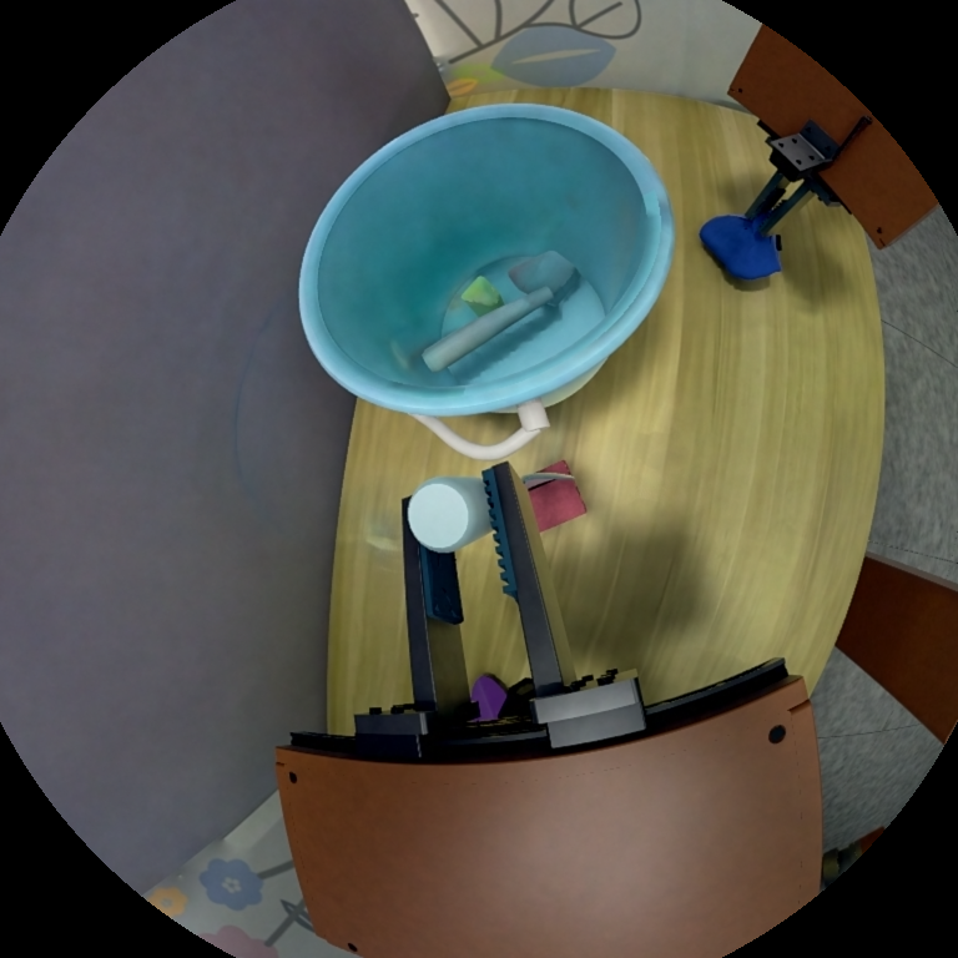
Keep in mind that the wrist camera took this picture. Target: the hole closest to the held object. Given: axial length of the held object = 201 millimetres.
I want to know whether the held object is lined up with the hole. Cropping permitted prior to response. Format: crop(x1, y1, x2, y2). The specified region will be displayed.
crop(480, 410, 610, 540)
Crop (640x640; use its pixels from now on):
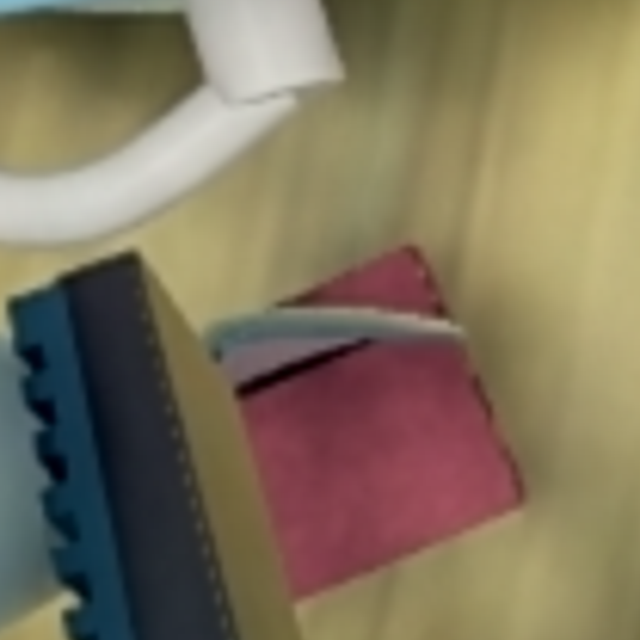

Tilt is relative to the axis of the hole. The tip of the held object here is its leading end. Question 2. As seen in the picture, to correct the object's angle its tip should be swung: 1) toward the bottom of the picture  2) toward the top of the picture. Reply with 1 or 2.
2

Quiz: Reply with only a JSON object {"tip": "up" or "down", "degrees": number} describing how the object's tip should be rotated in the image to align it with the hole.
{"tip": "up", "degrees": 2}

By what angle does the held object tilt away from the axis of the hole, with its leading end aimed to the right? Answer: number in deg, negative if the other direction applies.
0

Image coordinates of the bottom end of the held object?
(254, 372)

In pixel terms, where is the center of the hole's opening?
(252, 373)

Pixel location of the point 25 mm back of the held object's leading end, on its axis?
(230, 374)

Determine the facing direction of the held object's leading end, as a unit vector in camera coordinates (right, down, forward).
[0.28, 0.00, 0.96]

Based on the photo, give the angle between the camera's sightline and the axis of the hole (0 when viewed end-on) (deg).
9

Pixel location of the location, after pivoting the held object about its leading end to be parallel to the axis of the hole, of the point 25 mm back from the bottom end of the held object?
(230, 380)

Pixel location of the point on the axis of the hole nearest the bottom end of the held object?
(244, 376)

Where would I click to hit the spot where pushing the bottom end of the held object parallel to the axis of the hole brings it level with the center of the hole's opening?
(262, 369)
